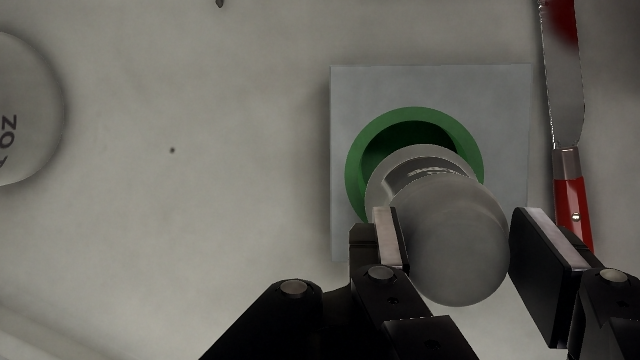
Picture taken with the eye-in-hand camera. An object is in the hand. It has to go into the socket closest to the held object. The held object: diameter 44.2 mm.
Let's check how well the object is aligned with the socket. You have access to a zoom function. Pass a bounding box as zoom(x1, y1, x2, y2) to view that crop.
zoom(300, 30, 560, 290)
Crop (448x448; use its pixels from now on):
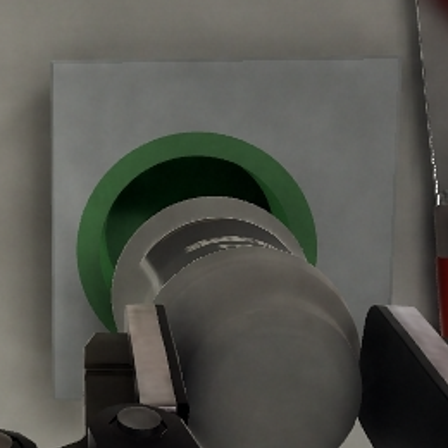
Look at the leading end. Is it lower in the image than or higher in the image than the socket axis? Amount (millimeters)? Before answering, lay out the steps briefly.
Leading end at (210,293), socket at (195,251)
Gap along the axis ≈ 24.9 mm
Pushed straight in, it lands at (203,276)
Its miss has a component of 24.3 px toward the bottom of the picture
Scale that way ≈ 3.99 px/mm
Offset = 24.3 / 3.99 = 6.1 mm
So: 6.1 mm lower
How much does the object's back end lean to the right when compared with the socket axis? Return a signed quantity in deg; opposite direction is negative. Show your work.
Leading end at (210,293)
50 mm back along its center line: (251,360)
If it were straight, that would be at (227,343)
The difference has a component of 24.3 px to the right
At about 5.8 px/mm, that's 24.3 / 5.8 = 4.2 mm
Its back end leans asin(4.2 / 50) = 5° that way, so its leading end points to the left
So: +5
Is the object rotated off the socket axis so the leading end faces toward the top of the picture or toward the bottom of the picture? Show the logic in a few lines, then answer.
Leading end at (210,293)
50 mm back along its center line: (251,360)
If it were straight, that would be at (227,343)
The difference has a component of 16.6 px toward the bottom of the picture
At about 5.57 px/mm, that's 16.6 / 5.57 = 3.0 mm
Its back end leans asin(3.0 / 50) = 3° that way, so its leading end points toward the top of the picture
So: Up
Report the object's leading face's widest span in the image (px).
199
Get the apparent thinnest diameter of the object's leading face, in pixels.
190
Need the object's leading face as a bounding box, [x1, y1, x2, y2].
[111, 195, 309, 387]
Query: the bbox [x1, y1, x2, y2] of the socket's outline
[99, 155, 292, 344]
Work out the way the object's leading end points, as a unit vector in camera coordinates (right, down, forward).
[0.03, -0.20, 0.98]
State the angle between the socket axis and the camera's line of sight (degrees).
8
